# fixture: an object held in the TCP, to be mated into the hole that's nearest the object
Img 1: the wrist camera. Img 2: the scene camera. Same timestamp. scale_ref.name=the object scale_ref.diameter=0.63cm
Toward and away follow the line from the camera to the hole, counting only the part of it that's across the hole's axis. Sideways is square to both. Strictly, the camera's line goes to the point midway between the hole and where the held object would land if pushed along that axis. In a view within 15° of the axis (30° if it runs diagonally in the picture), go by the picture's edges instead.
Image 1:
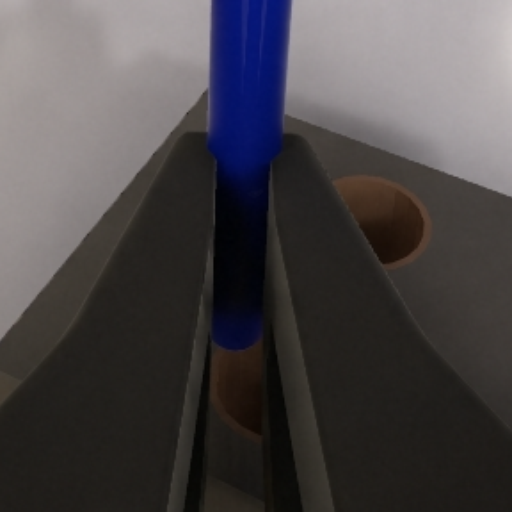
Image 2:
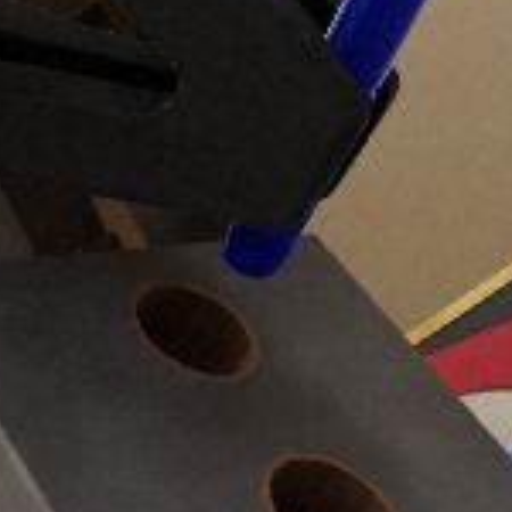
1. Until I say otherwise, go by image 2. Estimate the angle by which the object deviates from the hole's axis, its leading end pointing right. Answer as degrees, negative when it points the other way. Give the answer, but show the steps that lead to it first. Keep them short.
Leading end at (245, 264)
20 mm back along its center line: (336, 92)
If it were straight, that would be at (349, 99)
The difference has a component of 15.3 px left
At about 11.64 px/mm, that's 15.3 / 11.64 = 1.3 mm
Its back end leans asin(1.3 / 20) = 4° that way, so its leading end points right
Answer: 4
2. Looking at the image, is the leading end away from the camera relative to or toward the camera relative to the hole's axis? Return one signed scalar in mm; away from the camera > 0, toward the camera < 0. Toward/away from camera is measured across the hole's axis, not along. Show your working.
Image 2: leading end at (245, 264), hole at (194, 329)
Image 1: leading end at (235, 329), hole at (279, 379)
Let g be the gap along the axis, d the offset away from image 2's camera, and s the offset to the right in image 2
s ≈ 0.9 mm
In image 2 it looks 7.9 mm out along the axis: 0.82 g + 0.57 d = 7.9
In image 1 it looks -4.4 mm across the axis (right is positive): -0.97 d - 0.24 s = -4.4
Solving: g = 6.6 mm, d = 4.3 mm
Answer: 4.3
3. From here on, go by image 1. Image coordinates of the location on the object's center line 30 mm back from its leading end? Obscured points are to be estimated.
(247, 91)
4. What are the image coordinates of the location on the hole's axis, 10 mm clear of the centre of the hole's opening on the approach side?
(285, 306)
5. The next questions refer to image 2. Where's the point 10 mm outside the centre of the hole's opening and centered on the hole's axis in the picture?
(241, 254)
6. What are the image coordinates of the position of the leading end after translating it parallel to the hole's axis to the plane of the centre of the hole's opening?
(215, 312)
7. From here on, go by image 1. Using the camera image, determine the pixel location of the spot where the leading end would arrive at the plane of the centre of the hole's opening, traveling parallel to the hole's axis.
(232, 377)
